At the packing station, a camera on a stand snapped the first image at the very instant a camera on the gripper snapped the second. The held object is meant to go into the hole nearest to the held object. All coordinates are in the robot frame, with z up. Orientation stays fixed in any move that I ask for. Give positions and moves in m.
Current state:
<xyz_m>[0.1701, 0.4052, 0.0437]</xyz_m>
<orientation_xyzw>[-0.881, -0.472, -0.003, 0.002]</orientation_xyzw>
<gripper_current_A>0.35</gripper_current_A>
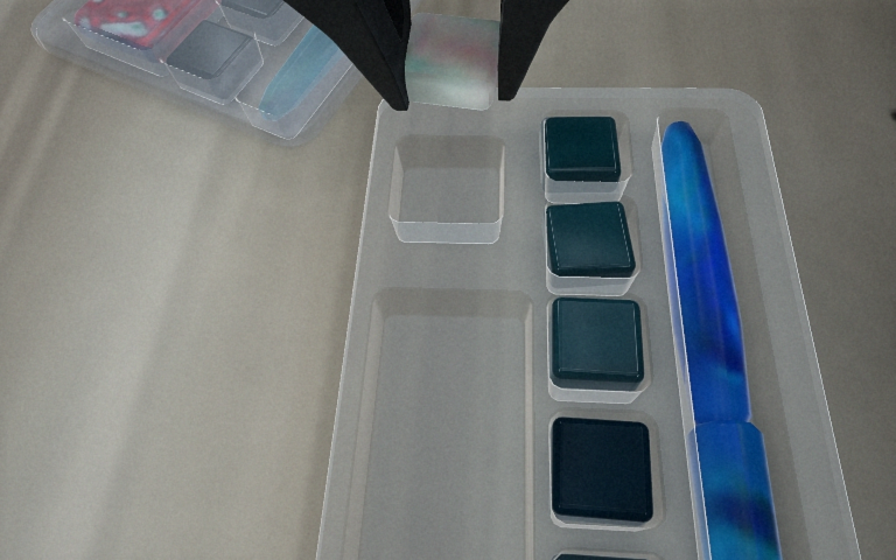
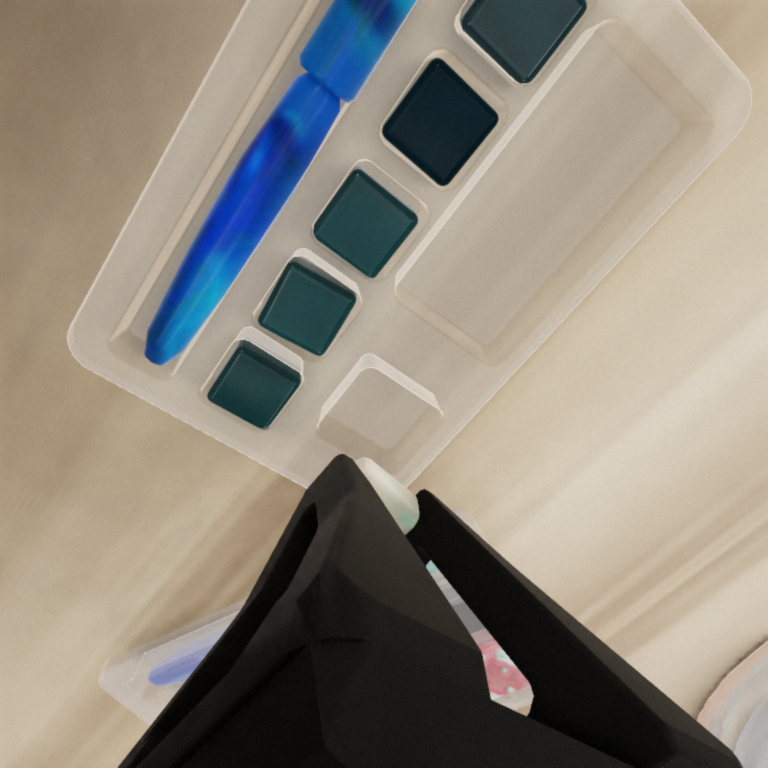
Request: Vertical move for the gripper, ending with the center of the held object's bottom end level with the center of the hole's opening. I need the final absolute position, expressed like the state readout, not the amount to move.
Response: [0.1701, 0.4052, 0.0136]
